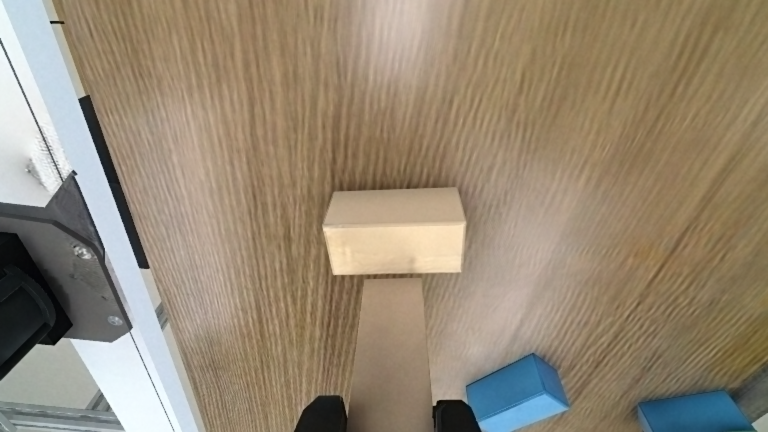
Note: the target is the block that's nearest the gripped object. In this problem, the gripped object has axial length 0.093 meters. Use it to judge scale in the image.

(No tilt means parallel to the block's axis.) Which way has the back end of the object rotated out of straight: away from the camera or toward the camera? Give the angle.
Toward the camera, 10°

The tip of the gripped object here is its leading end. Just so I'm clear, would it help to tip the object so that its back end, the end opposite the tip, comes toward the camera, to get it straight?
No

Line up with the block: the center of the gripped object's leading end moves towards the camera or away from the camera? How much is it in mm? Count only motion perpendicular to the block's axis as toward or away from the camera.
25.4 mm towards

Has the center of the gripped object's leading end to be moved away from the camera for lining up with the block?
no

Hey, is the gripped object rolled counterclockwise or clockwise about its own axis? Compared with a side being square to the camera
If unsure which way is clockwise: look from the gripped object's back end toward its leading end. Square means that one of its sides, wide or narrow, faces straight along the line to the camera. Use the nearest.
counterclockwise

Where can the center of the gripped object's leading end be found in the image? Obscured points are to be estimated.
(393, 293)

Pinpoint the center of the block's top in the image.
(395, 251)

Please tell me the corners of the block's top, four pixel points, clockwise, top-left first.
(321, 226), (467, 221), (463, 274), (331, 276)

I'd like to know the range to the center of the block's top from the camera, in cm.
16.5 cm

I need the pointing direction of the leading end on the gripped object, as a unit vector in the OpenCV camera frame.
[0.04, -0.42, 0.91]

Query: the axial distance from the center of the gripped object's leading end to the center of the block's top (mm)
2.5

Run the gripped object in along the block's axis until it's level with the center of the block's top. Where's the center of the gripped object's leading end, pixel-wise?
(393, 290)
